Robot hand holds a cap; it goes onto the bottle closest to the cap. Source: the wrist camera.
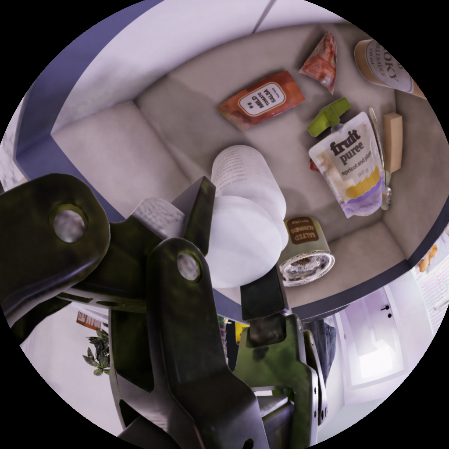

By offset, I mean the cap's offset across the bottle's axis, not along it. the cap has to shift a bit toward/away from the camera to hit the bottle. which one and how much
away, 14.8 mm

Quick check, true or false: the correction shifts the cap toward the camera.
False

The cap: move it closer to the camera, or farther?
Farther

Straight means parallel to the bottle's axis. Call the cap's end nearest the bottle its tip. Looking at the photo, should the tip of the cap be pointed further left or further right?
It should be pointed further right.

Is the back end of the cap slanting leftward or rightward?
It slants rightward.

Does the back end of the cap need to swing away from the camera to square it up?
Yes

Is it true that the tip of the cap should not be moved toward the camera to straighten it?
No

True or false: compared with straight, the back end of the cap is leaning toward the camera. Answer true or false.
true

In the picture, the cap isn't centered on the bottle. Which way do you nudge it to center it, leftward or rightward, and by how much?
Rightward, 13.6 mm

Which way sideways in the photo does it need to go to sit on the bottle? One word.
right

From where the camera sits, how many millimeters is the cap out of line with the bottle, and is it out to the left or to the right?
13.6 mm, to the left
